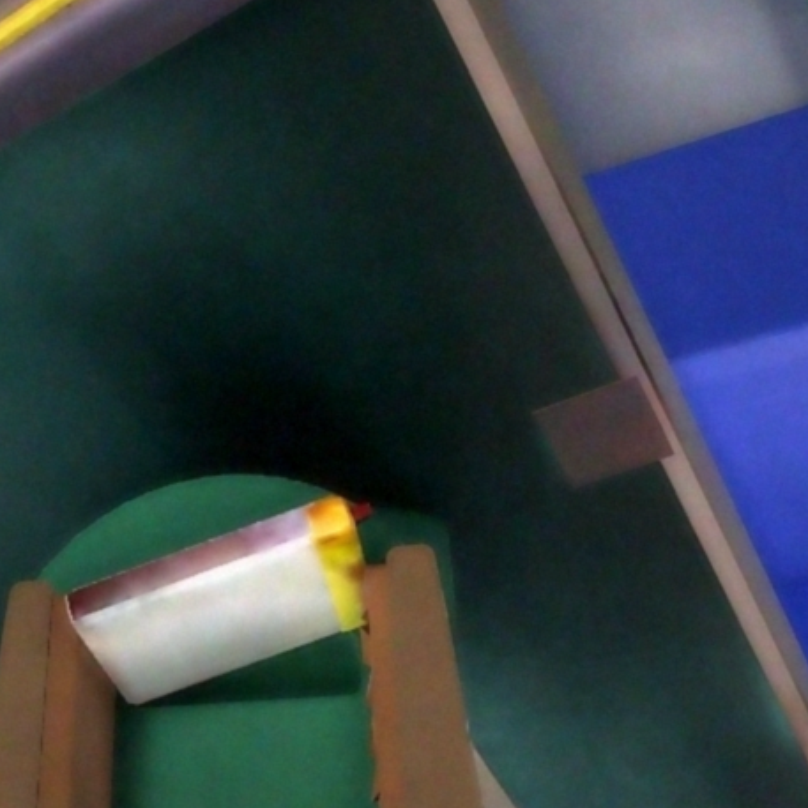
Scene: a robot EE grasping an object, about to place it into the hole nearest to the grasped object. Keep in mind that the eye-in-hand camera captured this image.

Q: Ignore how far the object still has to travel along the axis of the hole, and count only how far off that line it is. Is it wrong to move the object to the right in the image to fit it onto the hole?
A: Yes

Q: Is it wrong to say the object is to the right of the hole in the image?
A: No

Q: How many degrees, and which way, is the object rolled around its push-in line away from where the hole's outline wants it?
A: 16.5° counterclockwise.

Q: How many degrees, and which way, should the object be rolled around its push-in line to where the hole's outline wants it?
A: 16.5° clockwise.

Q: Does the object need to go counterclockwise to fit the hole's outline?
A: No

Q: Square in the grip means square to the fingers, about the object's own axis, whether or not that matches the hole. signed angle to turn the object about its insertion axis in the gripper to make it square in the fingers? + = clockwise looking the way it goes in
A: +17.1°
